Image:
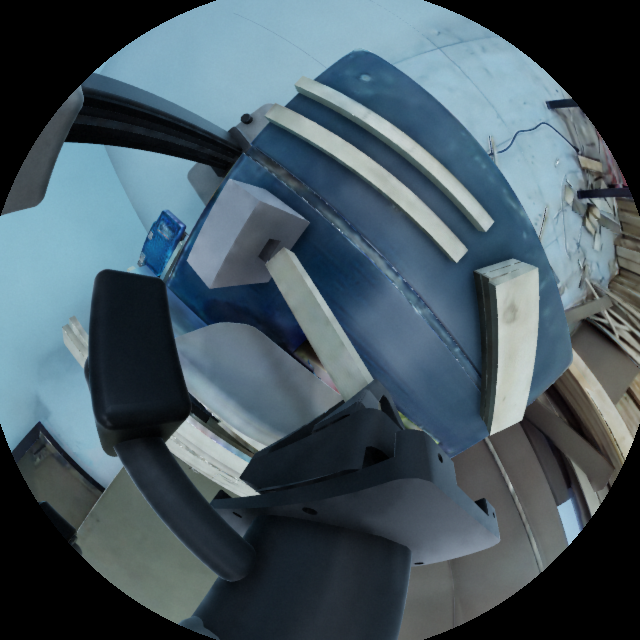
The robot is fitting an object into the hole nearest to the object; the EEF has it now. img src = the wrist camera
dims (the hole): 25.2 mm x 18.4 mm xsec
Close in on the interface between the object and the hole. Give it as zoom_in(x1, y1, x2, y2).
zoom_in(230, 200, 360, 330)
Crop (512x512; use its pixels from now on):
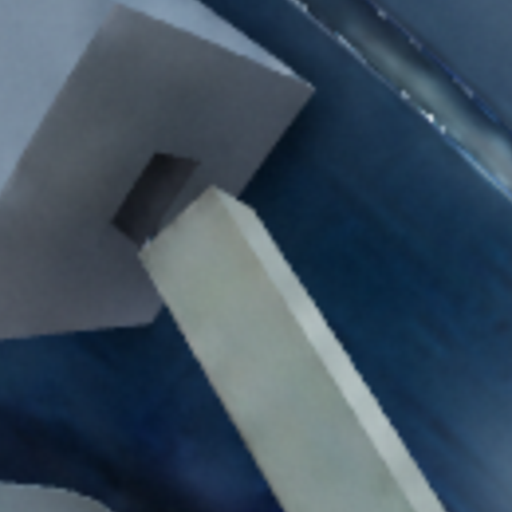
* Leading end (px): (195, 230)
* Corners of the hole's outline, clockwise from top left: (155, 151), (200, 161), (141, 250), (93, 248)
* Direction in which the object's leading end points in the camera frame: [-0.49, -0.80, 0.35]
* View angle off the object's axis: 51 deg
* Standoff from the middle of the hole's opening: 15 mm
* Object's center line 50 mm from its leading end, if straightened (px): (370, 389)
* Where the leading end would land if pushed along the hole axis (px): (148, 187)
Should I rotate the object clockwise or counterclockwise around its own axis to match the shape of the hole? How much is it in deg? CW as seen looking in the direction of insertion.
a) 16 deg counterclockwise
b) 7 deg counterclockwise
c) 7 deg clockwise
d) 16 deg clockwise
b
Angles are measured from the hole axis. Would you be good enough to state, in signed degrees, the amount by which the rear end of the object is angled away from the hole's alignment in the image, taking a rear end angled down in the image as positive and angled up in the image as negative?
+13°
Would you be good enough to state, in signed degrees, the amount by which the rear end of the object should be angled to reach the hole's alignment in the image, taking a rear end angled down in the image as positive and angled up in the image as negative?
-13°
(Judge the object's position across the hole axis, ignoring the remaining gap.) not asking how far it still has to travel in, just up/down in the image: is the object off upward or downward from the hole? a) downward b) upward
b
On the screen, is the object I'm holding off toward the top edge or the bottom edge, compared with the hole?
top
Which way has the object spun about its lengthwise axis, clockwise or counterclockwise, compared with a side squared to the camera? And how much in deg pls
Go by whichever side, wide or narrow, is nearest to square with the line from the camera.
Counterclockwise, 21 deg
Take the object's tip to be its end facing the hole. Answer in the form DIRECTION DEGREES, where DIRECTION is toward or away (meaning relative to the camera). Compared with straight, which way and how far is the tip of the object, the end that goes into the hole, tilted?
away 14
